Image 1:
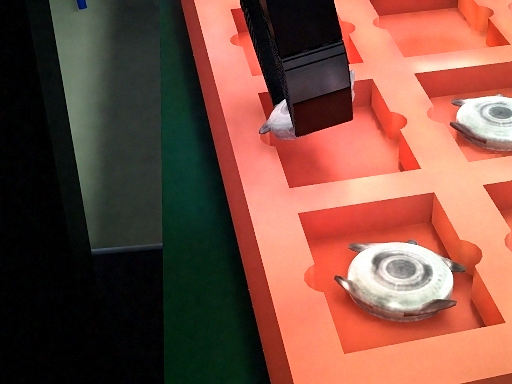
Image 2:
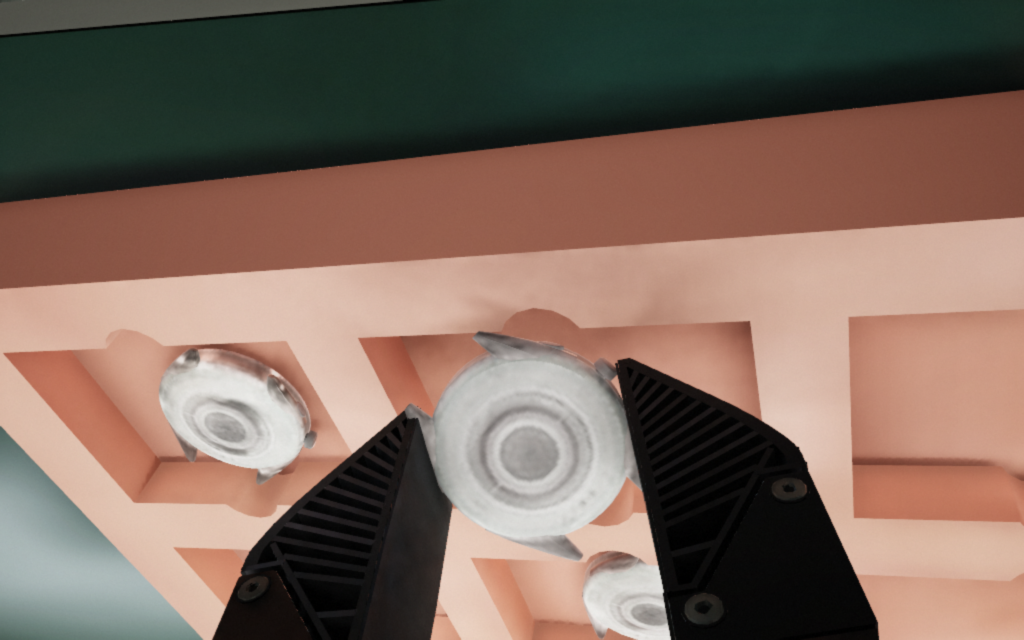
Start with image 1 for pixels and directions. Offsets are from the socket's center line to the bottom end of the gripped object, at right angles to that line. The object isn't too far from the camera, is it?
No, it isn't.

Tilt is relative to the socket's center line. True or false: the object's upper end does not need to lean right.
false

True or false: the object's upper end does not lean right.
true

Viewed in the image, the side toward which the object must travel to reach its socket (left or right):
Right

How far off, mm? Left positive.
9.1 mm

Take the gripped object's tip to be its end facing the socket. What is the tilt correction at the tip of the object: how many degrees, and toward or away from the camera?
7° away from the camera

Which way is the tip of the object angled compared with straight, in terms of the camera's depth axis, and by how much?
Toward the camera, 7°

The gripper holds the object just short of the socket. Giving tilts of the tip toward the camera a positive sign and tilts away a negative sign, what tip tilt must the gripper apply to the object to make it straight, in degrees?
-7°
